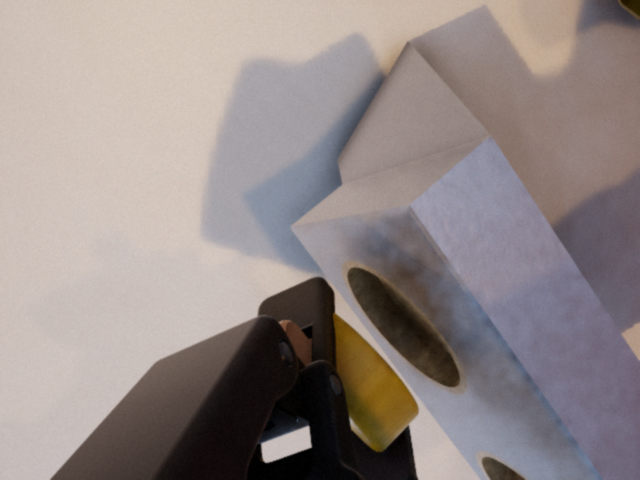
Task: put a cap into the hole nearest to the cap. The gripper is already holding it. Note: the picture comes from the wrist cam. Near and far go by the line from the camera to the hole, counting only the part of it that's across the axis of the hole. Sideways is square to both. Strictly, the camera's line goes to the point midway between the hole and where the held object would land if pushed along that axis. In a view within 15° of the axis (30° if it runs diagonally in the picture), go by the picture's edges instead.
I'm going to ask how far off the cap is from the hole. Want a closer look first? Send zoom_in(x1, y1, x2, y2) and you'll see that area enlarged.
zoom_in(270, 230, 510, 470)
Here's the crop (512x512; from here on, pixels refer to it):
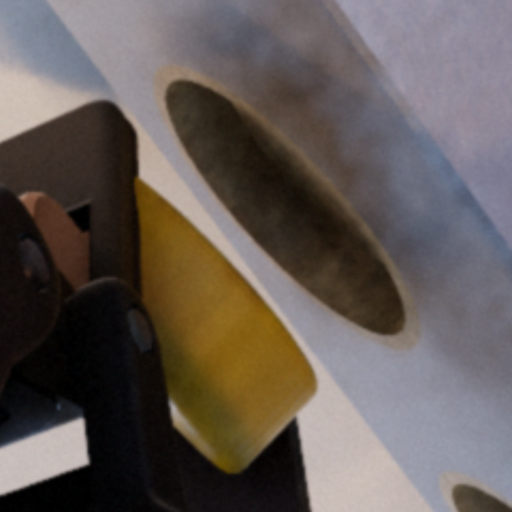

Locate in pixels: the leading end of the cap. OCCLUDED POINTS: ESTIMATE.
(207, 269)

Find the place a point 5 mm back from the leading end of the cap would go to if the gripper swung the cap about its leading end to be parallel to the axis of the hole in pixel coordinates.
(179, 294)

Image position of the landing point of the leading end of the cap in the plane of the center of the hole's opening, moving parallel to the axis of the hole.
(265, 215)

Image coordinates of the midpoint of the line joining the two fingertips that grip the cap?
(139, 236)

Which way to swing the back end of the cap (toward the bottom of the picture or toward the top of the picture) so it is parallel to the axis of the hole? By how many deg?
up, 1°

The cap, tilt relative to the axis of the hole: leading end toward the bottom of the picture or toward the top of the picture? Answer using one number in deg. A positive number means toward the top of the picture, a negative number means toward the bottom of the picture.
+1

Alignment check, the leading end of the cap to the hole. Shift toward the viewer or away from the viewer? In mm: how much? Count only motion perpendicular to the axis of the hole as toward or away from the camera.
toward, 7 mm

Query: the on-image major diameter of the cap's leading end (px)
322 px

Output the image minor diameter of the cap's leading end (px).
49 px

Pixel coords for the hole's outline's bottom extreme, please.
(395, 335)

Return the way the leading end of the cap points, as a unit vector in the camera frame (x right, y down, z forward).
[0.73, -0.64, 0.23]

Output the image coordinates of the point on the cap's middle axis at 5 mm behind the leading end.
(180, 295)

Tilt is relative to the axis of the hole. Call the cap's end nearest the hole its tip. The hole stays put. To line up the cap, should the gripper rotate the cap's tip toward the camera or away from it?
Rotate the tip 3° away from the camera.

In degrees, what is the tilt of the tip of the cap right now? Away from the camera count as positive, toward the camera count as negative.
-3°

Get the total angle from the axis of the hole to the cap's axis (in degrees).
3°
